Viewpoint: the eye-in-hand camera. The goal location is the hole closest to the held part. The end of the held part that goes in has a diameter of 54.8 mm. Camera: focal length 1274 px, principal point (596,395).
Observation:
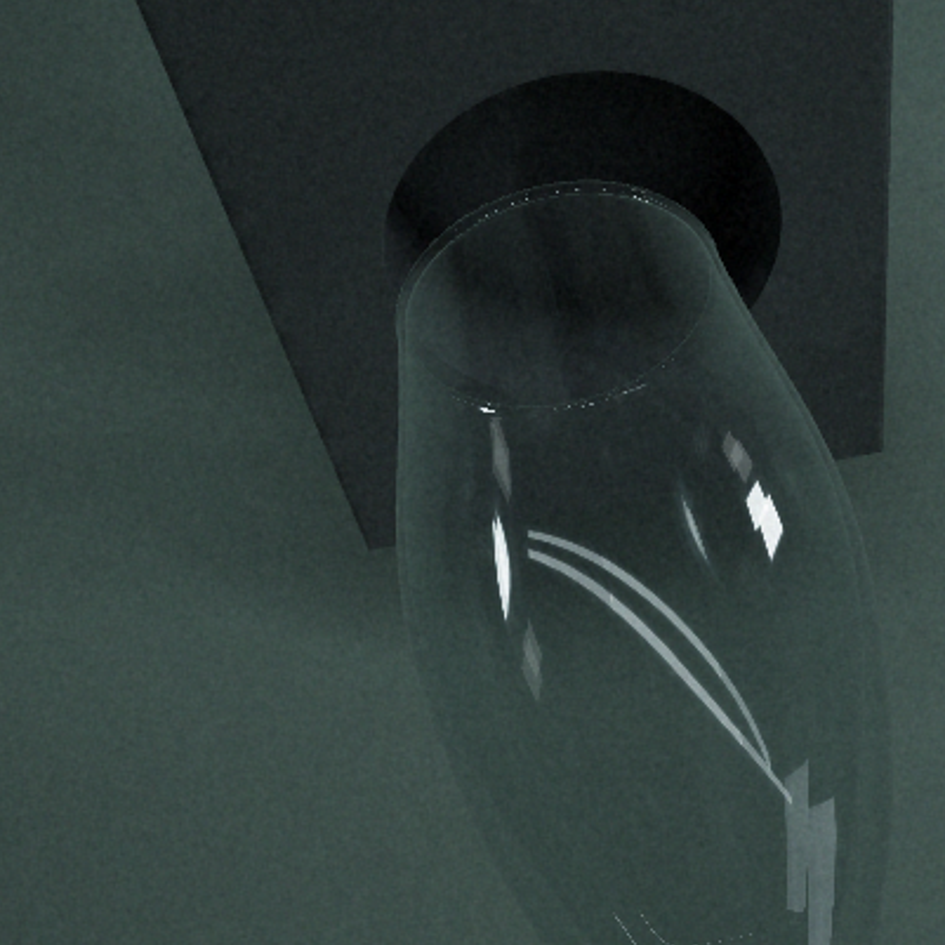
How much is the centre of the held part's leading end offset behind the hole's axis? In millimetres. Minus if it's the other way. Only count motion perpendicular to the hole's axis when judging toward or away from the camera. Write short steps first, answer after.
Leading end at (560,304), hole at (584,251)
Gap along the axis ≈ 4.4 mm
Pushed straight in, it lands at (557,286)
Its miss has a component of 29.1 px away from the viewer
Scale that way ≈ 5.25 px/mm
Offset = 29.1 / 5.25 = 5.5 mm
Answer: 5.5

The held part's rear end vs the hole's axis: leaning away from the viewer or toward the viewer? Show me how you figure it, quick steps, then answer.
If it were straight, the held part would be seen about 40° from end-on
It's seen about 48° from end-on
Its rear end leans 48 - 40 = 8° away from the viewer, so its leading end points toward the viewer
Answer: away

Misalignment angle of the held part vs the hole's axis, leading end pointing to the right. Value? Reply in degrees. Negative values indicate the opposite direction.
-3

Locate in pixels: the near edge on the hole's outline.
(554,75)

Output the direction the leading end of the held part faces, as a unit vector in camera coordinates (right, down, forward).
[-0.20, -0.76, 0.61]
